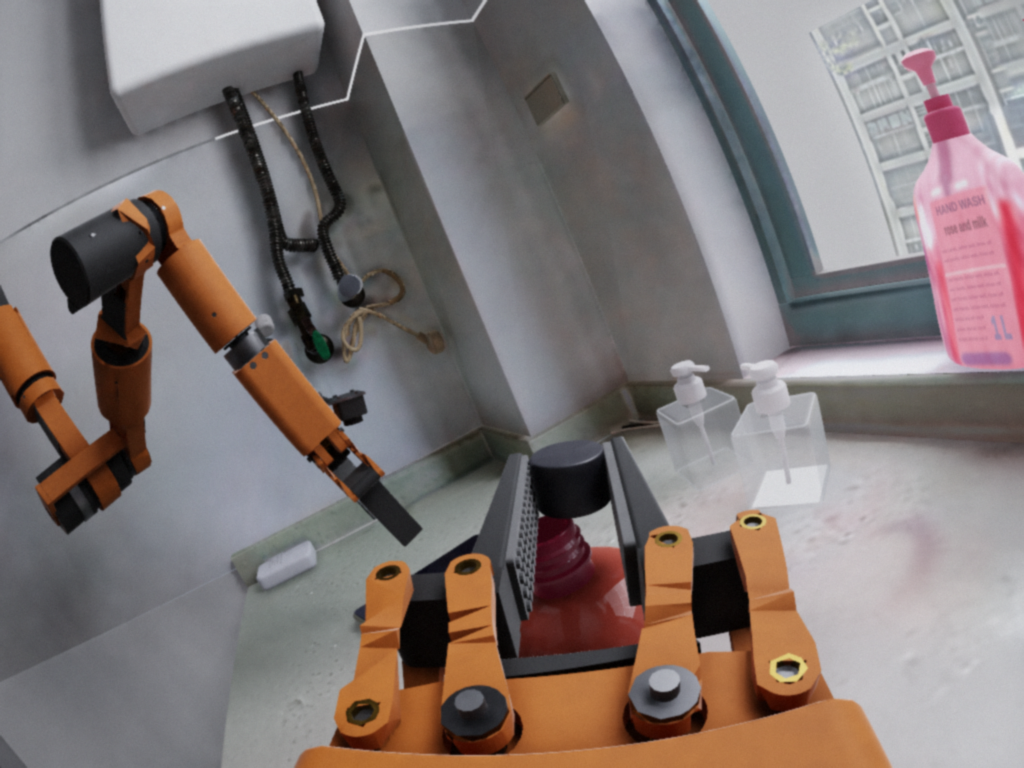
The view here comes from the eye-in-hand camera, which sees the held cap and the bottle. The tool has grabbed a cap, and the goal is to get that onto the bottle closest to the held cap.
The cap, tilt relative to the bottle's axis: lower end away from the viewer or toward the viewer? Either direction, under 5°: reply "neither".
neither

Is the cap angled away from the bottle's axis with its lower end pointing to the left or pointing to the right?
Left

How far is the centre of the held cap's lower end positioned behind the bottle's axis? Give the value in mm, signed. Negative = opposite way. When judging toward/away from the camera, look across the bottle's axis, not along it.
4.3

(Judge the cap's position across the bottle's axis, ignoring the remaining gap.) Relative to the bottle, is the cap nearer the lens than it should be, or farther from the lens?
Farther

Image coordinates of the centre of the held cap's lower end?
(574, 501)

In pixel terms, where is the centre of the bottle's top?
(542, 529)

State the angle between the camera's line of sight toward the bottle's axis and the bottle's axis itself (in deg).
64°

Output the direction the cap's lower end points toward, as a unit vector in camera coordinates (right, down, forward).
[0.19, 0.97, 0.18]

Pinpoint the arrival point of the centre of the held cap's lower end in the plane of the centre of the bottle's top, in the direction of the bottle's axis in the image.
(577, 509)

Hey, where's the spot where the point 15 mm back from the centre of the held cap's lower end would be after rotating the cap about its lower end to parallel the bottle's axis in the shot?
(559, 464)
